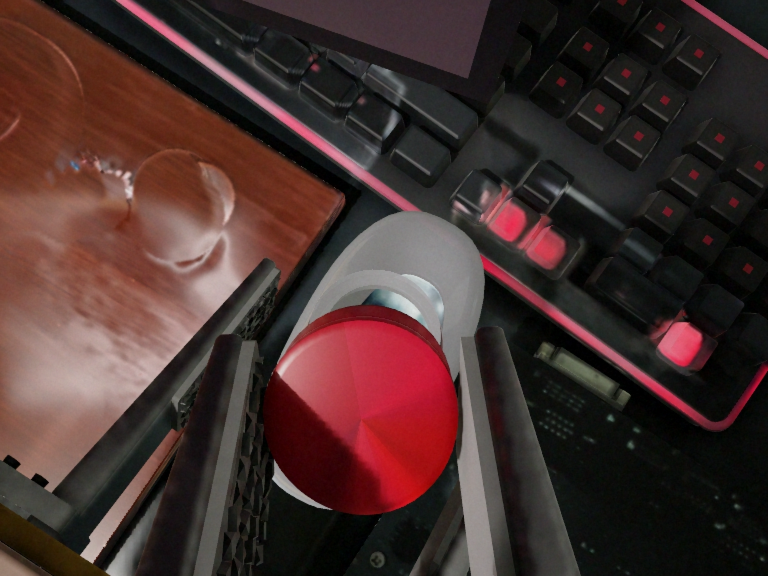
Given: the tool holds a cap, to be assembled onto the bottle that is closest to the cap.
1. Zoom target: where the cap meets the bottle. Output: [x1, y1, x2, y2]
[90, 116, 550, 576]
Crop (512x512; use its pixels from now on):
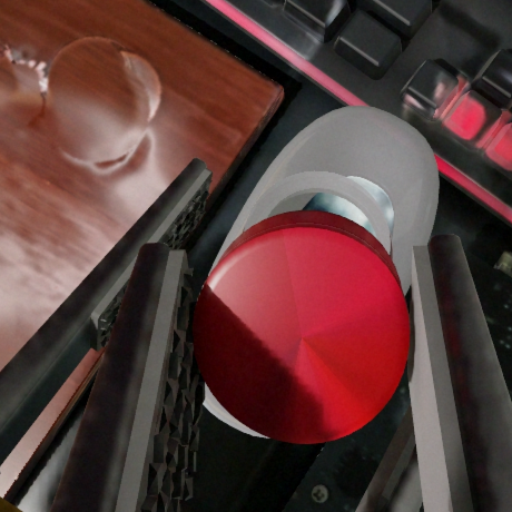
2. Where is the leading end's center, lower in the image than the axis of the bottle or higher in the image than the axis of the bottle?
Lower
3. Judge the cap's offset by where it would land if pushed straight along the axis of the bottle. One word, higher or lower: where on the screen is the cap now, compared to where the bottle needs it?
lower
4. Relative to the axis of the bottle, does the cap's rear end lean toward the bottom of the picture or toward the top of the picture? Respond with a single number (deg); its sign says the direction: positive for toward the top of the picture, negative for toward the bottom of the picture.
-14
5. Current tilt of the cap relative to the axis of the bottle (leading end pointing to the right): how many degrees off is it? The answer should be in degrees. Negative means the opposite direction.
1
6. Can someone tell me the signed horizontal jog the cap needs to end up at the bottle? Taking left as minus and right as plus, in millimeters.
+2 mm
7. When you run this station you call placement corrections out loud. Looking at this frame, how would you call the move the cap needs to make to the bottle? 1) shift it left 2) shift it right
2
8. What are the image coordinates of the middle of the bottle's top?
[316, 243]
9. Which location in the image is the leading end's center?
[306, 308]
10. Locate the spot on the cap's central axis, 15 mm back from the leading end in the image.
[302, 332]
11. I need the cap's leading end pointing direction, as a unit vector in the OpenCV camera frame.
[0.01, -0.08, 1.00]
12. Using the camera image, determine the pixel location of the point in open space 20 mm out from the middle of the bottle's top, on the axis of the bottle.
[317, 230]
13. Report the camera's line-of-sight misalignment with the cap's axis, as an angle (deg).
13 degrees
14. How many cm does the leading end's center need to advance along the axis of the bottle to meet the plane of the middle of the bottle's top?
Can't tell exactly from nearly end-on: about 0.7 to 2.3 cm. A look from the side would settle it.
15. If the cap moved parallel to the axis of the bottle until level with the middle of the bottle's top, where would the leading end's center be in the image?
[307, 310]
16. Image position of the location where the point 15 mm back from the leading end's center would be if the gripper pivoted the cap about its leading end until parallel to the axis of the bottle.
[305, 306]
